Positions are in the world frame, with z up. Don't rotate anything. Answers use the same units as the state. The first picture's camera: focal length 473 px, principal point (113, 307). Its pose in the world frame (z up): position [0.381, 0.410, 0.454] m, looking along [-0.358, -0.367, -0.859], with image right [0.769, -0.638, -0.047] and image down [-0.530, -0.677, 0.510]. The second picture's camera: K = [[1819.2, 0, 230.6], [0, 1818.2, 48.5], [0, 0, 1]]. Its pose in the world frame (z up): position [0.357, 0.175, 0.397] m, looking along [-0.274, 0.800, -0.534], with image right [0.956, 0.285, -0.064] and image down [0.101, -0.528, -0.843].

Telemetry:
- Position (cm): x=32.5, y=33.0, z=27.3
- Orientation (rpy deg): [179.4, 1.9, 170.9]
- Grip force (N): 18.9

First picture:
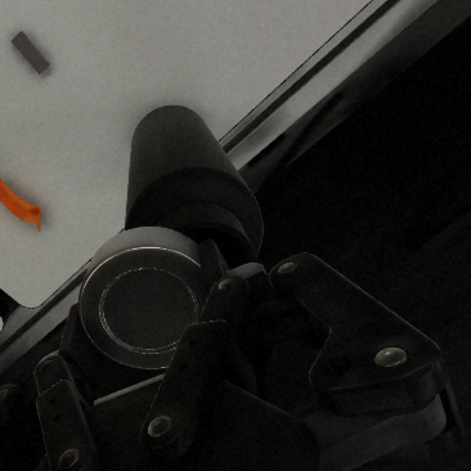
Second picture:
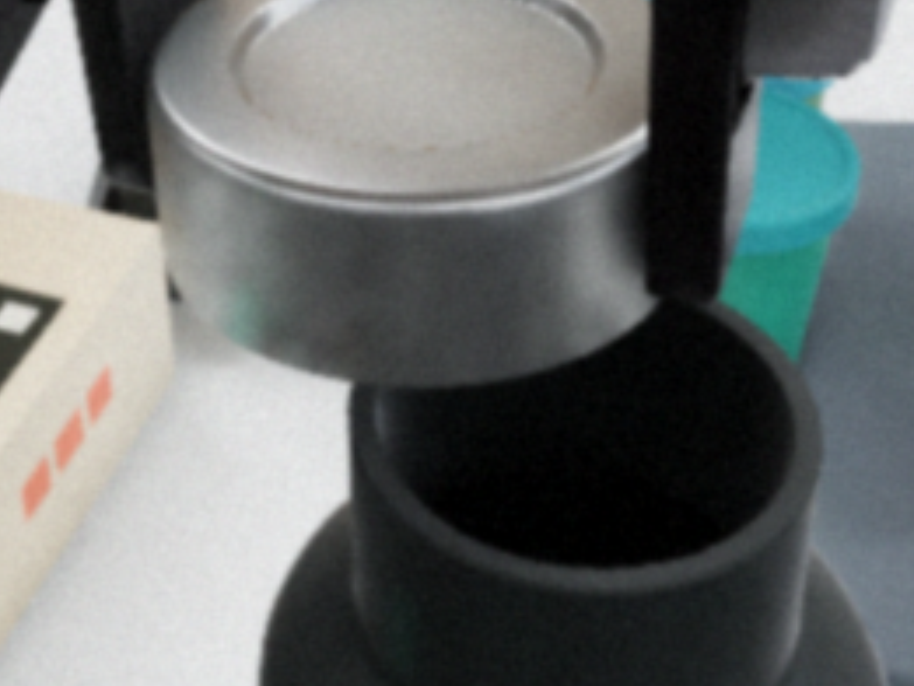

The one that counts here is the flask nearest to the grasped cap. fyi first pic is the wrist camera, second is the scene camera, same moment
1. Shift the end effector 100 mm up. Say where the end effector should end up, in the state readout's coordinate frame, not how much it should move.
x=32.5, y=33.0, z=37.3

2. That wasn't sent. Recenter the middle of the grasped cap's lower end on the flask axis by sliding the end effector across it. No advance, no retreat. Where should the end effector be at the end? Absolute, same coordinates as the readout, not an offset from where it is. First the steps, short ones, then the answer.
Now at x=32.5, y=33.0, z=27.3
Move by x=2.0, y=-1.3, z=0.0
x: 32.5 + 2.0 = 34.5
y: 33.0 - 1.3 = 31.7
z: 27.3 + 0.0 = 27.3
Final answer: x=34.5, y=31.7, z=27.3
